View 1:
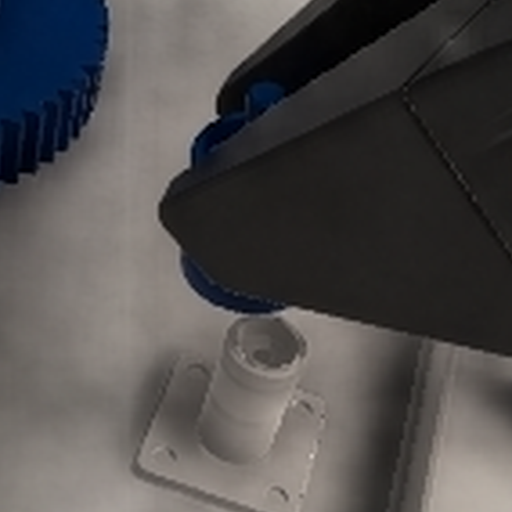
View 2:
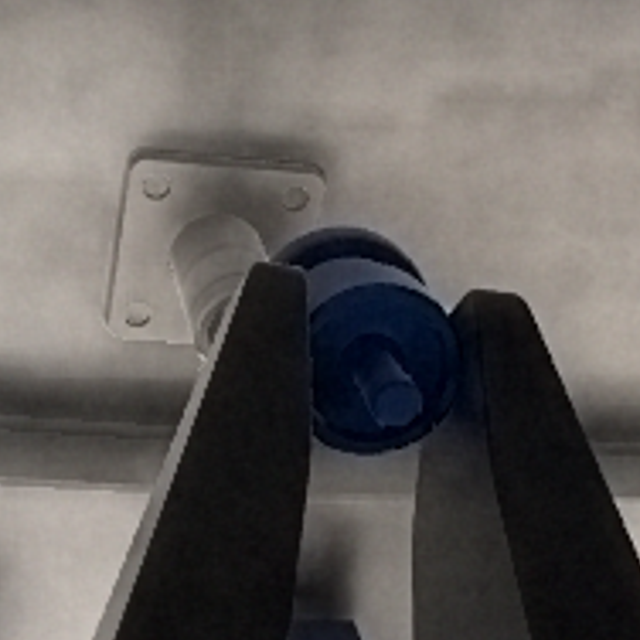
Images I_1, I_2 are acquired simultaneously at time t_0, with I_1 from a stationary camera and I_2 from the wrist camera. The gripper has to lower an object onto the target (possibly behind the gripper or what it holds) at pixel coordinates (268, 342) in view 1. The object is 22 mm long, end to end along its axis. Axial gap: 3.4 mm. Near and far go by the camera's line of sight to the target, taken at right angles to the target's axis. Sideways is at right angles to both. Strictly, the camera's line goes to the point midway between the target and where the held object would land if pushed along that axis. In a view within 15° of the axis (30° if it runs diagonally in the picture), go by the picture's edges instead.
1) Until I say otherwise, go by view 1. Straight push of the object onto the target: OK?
No. Swing the object's rear end 9° right and 3° away from the camera, pivoting on its leading end. Shift the object 0.0042 m right and 0.0061 m toward the camera. Then guide it straight on.
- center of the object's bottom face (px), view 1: [251, 264]
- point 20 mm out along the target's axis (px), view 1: [323, 194]
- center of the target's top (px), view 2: [245, 334]
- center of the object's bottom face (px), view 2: [337, 311]
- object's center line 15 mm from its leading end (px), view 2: [377, 373]
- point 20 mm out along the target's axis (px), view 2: [295, 462]
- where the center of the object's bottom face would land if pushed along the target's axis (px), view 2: [327, 292]
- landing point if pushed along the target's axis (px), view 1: [243, 287]
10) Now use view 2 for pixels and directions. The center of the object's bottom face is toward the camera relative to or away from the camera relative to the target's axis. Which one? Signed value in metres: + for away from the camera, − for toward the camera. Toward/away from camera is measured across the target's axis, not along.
-0.0005
